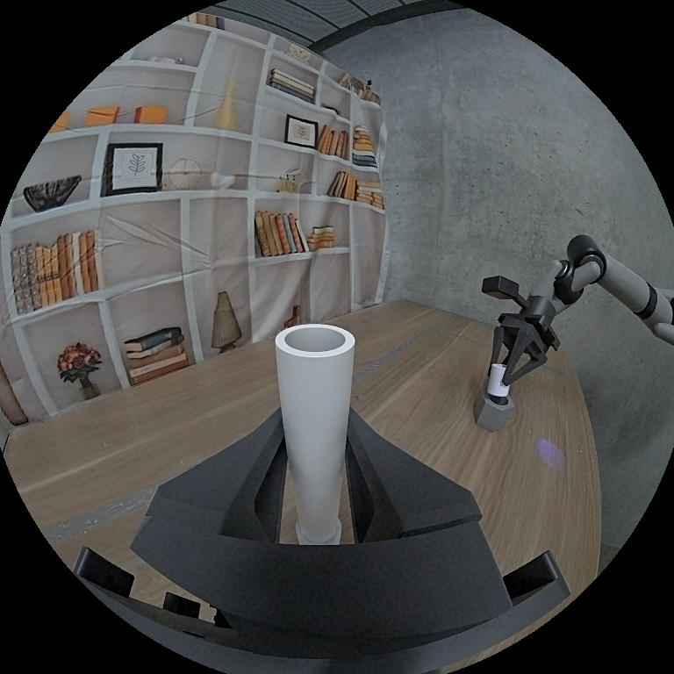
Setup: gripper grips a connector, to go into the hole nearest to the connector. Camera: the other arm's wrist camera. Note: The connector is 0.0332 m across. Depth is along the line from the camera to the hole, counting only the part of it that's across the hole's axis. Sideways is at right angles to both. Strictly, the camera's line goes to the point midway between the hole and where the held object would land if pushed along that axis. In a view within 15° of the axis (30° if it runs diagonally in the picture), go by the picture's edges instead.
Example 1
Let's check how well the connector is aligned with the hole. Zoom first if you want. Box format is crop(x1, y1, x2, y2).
crop(450, 330, 550, 430)
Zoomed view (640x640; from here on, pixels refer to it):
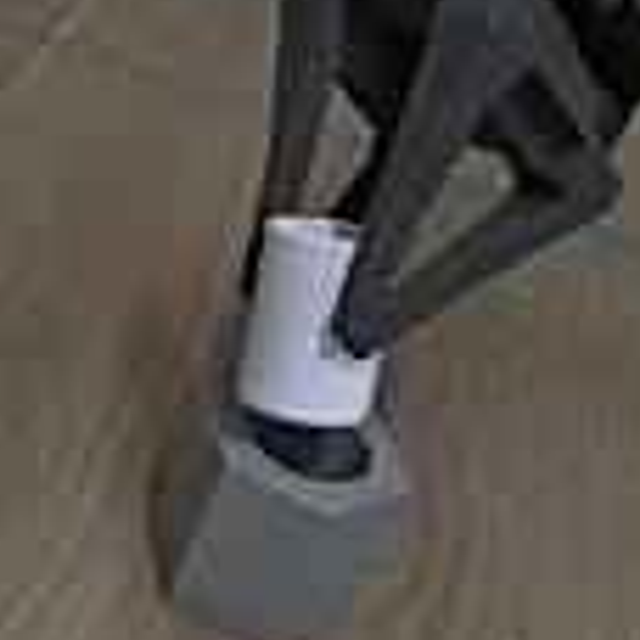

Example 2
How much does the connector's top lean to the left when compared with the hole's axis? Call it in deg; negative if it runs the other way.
11

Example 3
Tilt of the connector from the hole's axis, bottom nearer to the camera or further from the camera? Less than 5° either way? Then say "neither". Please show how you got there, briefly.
If it were straight, the connector would be seen about 62° from end-on
It's seen about 76° from end-on
Its top leans 76 - 62 = 14° further from the camera, so its bottom points nearer to the camera
Answer: nearer

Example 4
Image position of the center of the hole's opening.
(308, 439)

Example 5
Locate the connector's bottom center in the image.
(301, 406)

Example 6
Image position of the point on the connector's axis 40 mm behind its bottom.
(332, 239)

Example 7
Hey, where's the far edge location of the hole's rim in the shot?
(321, 407)

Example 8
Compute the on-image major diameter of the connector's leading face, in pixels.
131 px

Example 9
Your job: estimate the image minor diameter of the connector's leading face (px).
35 px

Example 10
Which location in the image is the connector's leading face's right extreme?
(365, 419)

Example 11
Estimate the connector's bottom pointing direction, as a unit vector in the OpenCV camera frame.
[-0.07, 0.99, 0.10]

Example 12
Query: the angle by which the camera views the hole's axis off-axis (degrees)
61°

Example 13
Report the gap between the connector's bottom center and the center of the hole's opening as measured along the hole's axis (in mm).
10.9 mm

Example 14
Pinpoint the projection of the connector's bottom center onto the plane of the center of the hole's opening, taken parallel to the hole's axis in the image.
(285, 444)

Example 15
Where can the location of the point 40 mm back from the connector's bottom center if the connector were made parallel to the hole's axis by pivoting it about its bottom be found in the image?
(358, 259)
